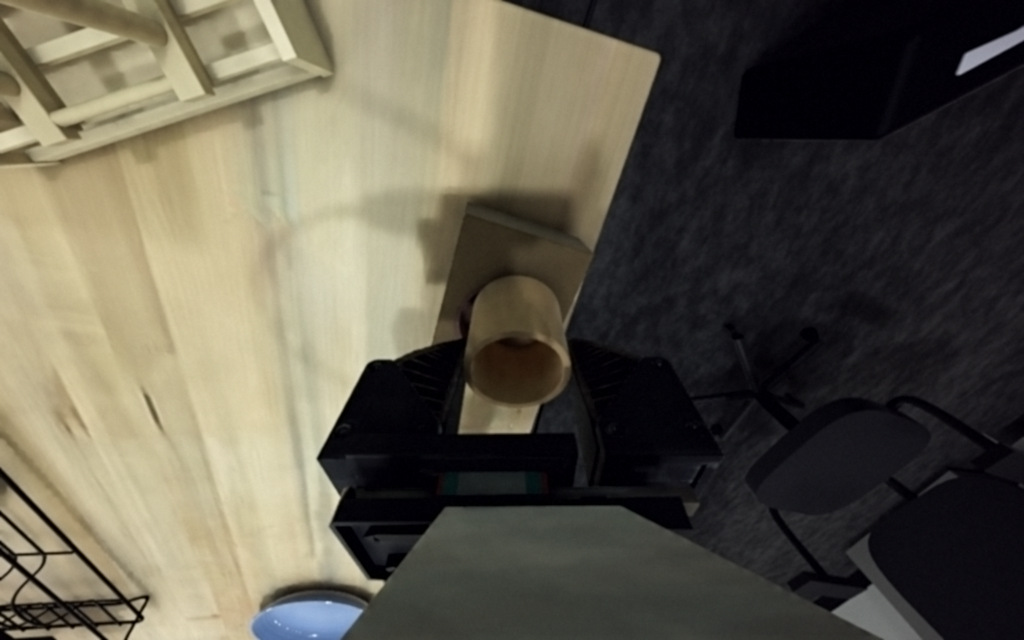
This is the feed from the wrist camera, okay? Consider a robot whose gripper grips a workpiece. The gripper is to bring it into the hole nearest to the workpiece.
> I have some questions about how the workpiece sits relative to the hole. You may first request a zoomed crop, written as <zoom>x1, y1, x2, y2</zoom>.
<zoom>390, 220, 570, 400</zoom>
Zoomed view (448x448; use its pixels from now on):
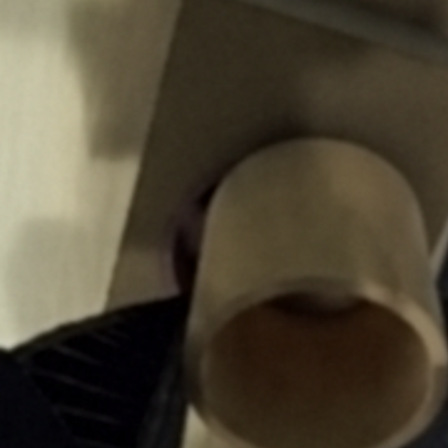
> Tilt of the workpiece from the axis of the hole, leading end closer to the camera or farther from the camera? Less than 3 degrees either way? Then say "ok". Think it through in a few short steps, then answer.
Leading end at (314, 232)
50 mm back along its center line: (316, 360)
If it were straight, that would be at (335, 338)
The difference has a component of 19.8 px farther from the camera
At about 3.68 px/mm, that's 19.8 / 3.68 = 5.4 mm
Its rear end leans asin(5.4 / 50) = 6° that way, so its leading end points closer to the camera
Final answer: closer
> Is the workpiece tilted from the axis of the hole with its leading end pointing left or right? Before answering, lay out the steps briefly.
Leading end at (314, 232)
50 mm back along its center line: (316, 360)
If it were straight, that would be at (335, 338)
The difference has a component of 22.0 px left
At about 4.54 px/mm, that's 22.0 / 4.54 = 4.8 mm
Its rear end leans asin(4.8 / 50) = 6° that way, so its leading end points right
Final answer: right
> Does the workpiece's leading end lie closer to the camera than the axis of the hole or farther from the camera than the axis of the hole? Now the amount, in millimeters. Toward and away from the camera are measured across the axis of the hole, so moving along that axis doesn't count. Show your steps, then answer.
Leading end at (314, 232), hole at (277, 262)
Gap along the axis ≈ 4.9 mm
Pushed straight in, it lands at (312, 223)
Its miss has a component of 32.4 px closer to the camera
Scale that way ≈ 3.13 px/mm
Offset = 32.4 / 3.13 = 10.4 mm
Final answer: 10.4 mm closer
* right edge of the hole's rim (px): (380, 246)
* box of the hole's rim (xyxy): [171, 165, 380, 347]
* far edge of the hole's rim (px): (291, 346)
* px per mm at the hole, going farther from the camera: 3.1
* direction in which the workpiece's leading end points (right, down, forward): [0.00, -0.59, 0.81]
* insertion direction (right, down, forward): [-0.08, -0.48, 0.87]
